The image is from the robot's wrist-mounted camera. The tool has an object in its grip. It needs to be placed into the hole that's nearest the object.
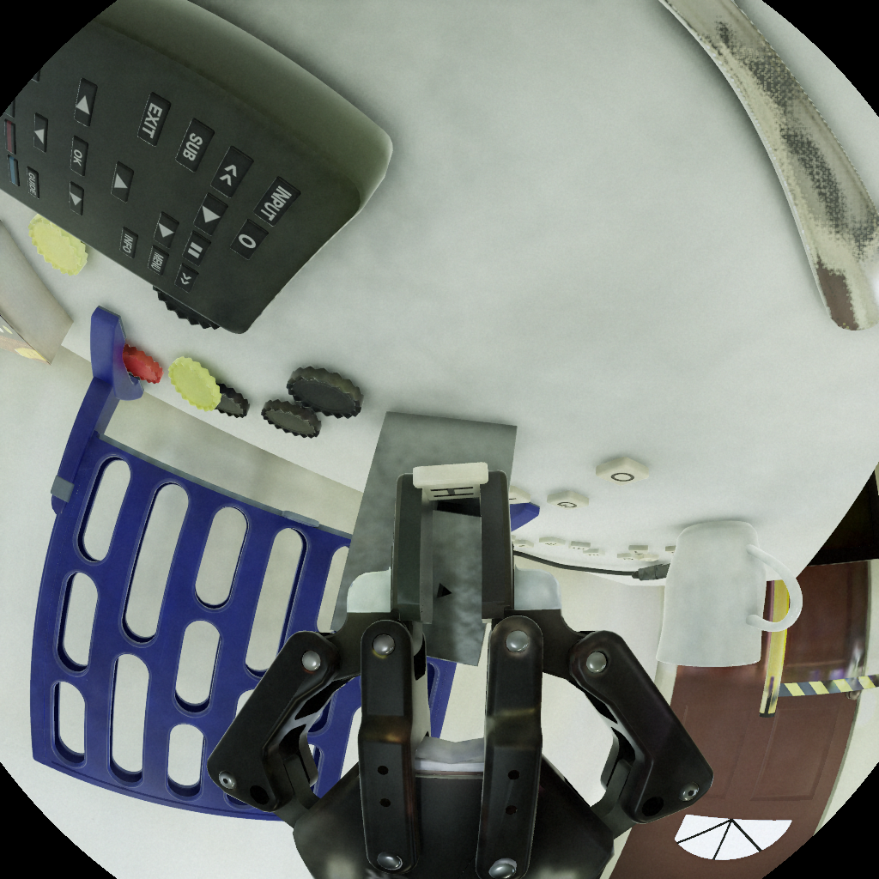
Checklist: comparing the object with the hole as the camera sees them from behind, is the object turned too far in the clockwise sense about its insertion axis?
No

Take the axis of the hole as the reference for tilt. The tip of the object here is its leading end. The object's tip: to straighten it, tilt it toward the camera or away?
Toward, by 4°.

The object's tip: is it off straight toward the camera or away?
Away, by 4°.

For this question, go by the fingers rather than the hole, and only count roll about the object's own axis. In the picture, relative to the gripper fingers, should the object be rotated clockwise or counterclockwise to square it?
It should be rotated clockwise.

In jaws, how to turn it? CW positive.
+2°

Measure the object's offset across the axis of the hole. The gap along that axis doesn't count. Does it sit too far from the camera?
No.

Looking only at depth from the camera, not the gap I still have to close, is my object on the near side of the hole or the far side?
It's on the near side.
